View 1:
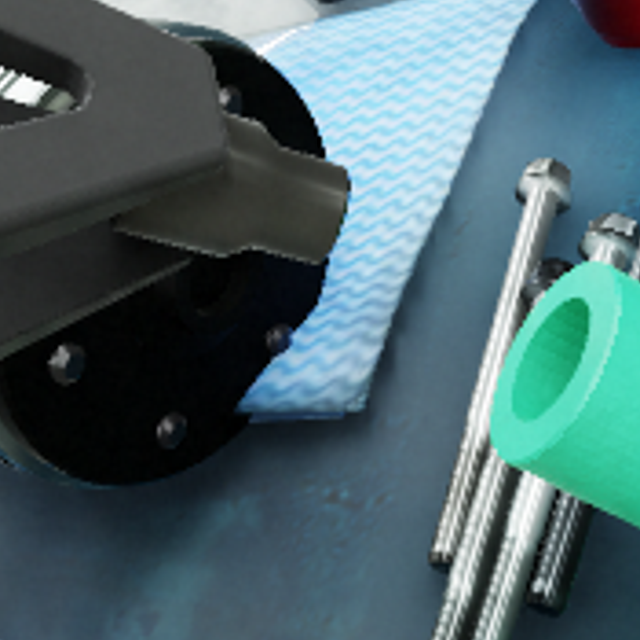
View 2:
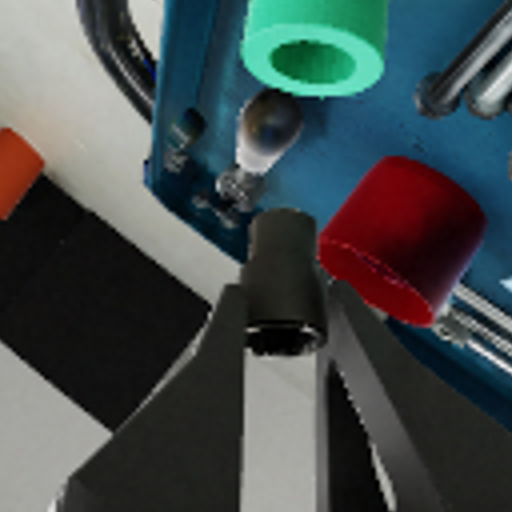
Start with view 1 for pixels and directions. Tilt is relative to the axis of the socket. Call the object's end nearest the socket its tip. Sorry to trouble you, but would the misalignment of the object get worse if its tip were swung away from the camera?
Yes
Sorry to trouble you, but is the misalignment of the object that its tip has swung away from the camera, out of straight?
Yes
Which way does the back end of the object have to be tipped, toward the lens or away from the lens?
Away from the lens
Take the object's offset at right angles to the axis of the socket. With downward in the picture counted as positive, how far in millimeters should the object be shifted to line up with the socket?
+3.0 mm
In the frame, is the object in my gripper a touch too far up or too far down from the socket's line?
up
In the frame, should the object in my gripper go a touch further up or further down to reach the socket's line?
down
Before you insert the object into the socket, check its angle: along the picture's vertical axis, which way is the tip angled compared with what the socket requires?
Up
